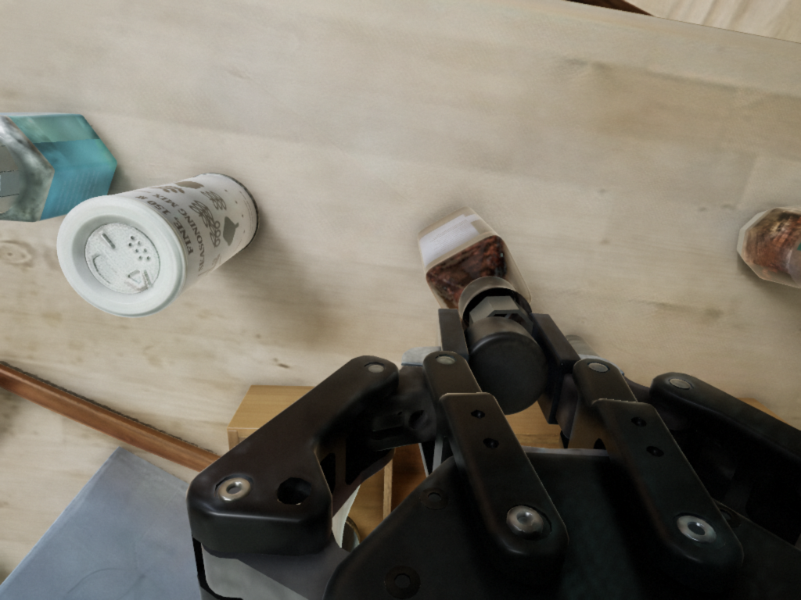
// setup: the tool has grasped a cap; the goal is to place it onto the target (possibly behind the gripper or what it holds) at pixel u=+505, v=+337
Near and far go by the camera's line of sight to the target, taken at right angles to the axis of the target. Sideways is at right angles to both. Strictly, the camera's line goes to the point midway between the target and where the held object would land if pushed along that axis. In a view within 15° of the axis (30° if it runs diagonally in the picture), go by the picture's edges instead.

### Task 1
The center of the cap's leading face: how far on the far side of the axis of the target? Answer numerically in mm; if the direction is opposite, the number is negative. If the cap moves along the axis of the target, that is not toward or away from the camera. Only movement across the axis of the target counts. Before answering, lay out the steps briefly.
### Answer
Leading end at [494, 353], target at [505, 337]
Gap along the axis ≈ 3.4 mm
Pushed straight on, it lands at [492, 349]
Its miss has a component of 5.1 px farther from the camera
Scale that way ≈ 2.6 px/mm
Offset = 5.1 / 2.6 = 2.0 mm
=> 2.0
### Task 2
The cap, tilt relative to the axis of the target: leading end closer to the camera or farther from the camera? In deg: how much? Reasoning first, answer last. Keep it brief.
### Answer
Leading end at [494, 353]
10 mm back along its center line: [500, 365]
If it were straight, that would be at [500, 367]
The difference has a component of 2.4 px closer to the camera
At about 2.77 px/mm, that's 2.4 / 2.77 = 0.9 mm
Its tail end leans asin(0.9 / 10) = 5° that way, so its leading end points farther from the camera
=> farther, 5°
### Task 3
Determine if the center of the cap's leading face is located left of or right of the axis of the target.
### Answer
left
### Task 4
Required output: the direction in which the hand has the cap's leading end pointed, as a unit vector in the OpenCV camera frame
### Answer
[0.01, -0.25, 0.97]
